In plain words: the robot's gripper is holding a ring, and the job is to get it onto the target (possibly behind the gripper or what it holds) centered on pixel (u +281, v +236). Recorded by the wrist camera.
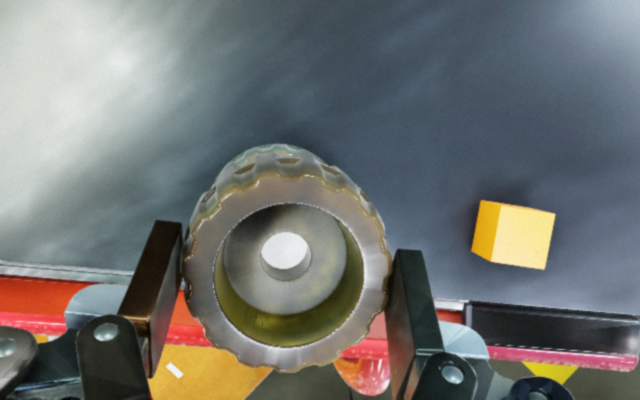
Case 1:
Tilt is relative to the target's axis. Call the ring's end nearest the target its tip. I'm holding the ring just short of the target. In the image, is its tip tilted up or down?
Up
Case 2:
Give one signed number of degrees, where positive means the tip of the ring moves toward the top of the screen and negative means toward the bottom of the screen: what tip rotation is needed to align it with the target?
-4
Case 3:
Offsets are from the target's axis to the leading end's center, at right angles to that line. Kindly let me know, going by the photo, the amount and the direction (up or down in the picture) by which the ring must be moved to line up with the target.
Up, 2 mm
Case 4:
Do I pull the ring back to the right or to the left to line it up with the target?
left
